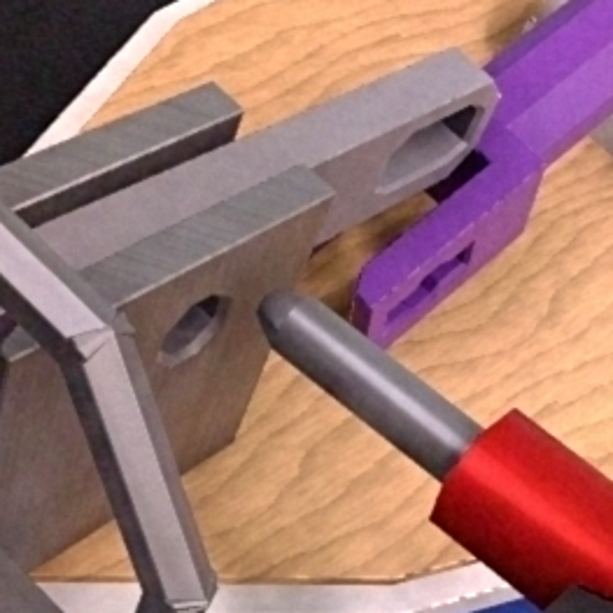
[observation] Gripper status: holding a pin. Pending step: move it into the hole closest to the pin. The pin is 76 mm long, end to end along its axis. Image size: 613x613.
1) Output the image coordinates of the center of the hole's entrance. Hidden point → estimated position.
(194, 328)
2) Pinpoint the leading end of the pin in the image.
(267, 302)
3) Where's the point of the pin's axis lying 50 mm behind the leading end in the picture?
(591, 556)
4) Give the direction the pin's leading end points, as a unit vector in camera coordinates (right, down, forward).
[-0.75, -0.60, 0.28]
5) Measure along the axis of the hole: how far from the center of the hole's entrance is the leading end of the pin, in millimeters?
3.0 mm
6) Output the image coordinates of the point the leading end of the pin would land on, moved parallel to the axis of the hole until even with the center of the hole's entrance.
(250, 286)
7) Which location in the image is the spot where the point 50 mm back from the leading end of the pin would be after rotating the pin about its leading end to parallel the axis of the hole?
(568, 589)
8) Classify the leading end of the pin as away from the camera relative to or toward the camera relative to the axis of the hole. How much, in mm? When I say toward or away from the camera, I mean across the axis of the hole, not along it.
away, 3.5 mm
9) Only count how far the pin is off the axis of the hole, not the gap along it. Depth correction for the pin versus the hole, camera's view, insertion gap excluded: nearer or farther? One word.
nearer
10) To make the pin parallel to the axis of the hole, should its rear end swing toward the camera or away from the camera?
away
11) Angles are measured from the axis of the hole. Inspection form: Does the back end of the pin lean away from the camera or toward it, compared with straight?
The back end leans 6° toward the camera.
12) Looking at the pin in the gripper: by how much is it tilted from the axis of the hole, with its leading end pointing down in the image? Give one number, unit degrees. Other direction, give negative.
+5
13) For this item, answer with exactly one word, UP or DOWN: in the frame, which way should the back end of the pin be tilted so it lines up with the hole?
DOWN
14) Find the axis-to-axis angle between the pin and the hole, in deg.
7°
